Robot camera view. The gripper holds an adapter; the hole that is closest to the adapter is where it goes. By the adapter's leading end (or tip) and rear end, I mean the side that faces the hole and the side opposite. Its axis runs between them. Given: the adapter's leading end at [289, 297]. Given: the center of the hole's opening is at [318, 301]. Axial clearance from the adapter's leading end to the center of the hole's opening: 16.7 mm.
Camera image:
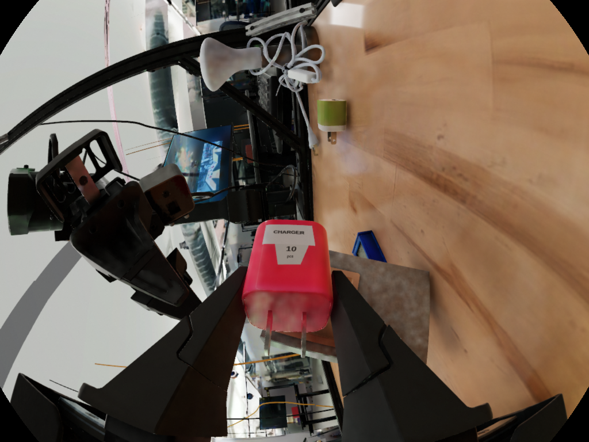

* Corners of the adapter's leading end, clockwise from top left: [268, 266], [314, 268], [316, 333], [259, 330]
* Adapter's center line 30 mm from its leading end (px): [289, 255]
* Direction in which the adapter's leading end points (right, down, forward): [-0.01, 0.78, 0.62]
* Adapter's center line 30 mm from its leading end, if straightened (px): [287, 267]
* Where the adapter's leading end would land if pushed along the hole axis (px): [290, 308]
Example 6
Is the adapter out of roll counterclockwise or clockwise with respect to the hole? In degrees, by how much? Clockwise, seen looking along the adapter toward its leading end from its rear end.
Counterclockwise, 15°
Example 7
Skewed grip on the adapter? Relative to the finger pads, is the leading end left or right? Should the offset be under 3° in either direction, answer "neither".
neither
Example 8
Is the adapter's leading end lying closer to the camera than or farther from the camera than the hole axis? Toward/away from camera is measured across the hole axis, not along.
Closer
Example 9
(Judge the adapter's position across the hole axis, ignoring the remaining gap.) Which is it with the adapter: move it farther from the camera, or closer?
Move it farther from the camera, 5.8 mm.
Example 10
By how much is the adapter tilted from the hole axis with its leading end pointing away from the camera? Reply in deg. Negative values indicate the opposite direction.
-11
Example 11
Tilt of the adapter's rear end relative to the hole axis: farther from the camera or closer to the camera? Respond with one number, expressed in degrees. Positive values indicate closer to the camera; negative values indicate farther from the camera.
-11
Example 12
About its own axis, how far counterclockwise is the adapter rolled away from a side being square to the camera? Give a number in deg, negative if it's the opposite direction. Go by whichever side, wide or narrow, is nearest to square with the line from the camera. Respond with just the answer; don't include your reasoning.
-3
